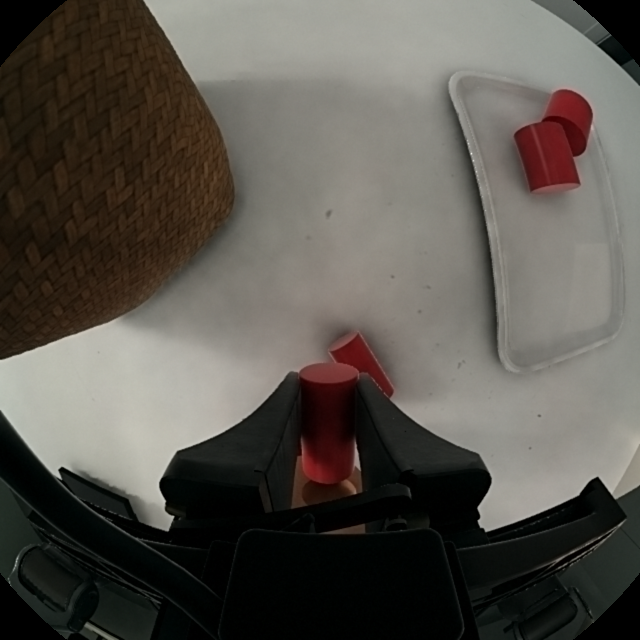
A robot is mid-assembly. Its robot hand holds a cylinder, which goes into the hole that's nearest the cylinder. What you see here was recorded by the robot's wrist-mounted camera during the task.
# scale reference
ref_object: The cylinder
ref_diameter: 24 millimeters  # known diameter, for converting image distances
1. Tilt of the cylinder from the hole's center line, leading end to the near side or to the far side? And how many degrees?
Far side, 0.7°
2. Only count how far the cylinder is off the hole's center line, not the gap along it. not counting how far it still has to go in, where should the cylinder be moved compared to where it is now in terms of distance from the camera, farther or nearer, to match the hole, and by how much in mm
nearer, 5.0 mm
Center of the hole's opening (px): (328, 492)
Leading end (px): (328, 467)
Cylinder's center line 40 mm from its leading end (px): (328, 392)
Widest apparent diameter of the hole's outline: 55 px
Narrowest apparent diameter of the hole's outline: 36 px
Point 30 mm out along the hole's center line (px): (329, 443)
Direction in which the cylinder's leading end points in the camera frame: [0.01, 0.98, 0.18]
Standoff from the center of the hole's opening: 12.4 mm
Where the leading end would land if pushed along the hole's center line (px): (328, 485)
